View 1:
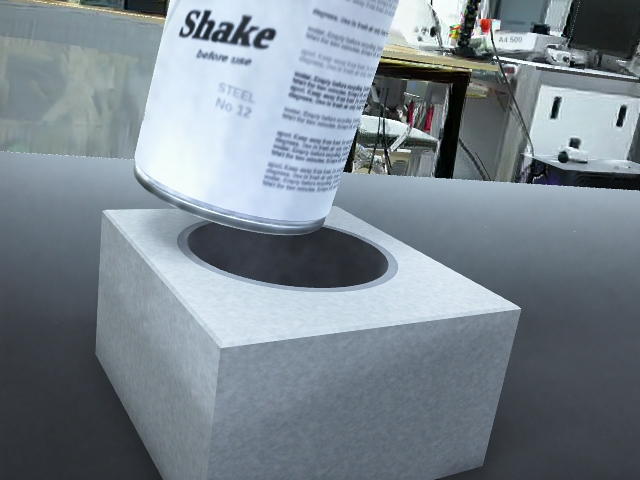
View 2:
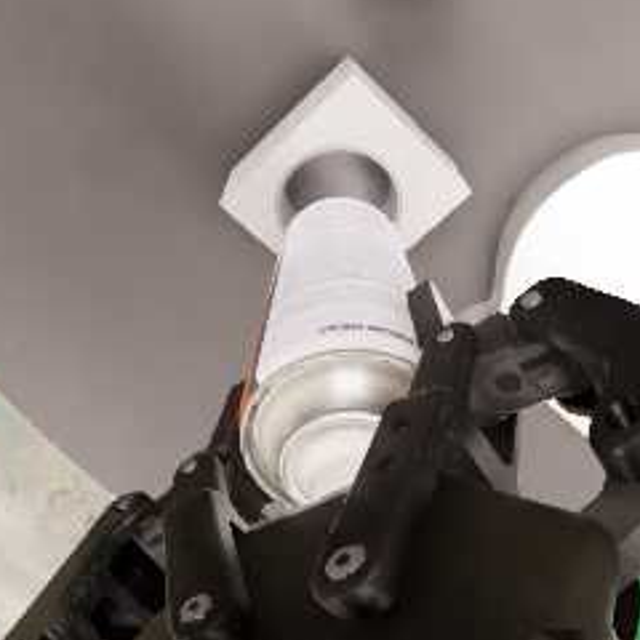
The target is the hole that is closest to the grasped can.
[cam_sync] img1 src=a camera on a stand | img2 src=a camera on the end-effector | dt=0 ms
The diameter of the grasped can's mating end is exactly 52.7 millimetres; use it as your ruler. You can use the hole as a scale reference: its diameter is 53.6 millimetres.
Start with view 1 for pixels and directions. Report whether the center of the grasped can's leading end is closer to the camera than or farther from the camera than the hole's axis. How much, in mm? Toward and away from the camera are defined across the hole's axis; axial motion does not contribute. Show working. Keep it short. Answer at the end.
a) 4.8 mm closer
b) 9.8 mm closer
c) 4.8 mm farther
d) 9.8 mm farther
View 1: leading end at (231, 195), hole at (289, 248)
View 2: leading end at (340, 252), hole at (339, 206)
Let g be the gap along the axis, d the offset away from view 1's camera, and s the offset to the right in view 1
s ≈ -17.0 mm
In view 1 it looks 12.2 mm out along the axis: 0.95 g + 0.32 d + 0.02 s = 12.2
In view 2 it looks -1.0 mm across the axis (right is positive): -0.98 d - 0.22 s = -1.0
Solving: g = 11.6 mm, d = 4.8 mm
So: c
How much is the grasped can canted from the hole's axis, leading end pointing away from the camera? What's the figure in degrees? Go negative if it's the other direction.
2
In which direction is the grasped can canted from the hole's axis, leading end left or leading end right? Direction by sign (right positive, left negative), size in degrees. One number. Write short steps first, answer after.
Leading end at (231, 195)
30 mm back along its center line: (261, 85)
If it were straight, that would be at (242, 80)
The difference has a component of 19.2 px right
At about 3.98 px/mm, that's 19.2 / 3.98 = 4.8 mm
Its tail end leans asin(4.8 / 30) = 9° that way, so its leading end points left
So: -9
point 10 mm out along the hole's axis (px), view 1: (293, 213)
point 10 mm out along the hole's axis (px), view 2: (340, 215)
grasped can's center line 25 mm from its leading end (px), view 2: (341, 271)
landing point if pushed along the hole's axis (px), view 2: (339, 240)
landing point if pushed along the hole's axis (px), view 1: (226, 235)
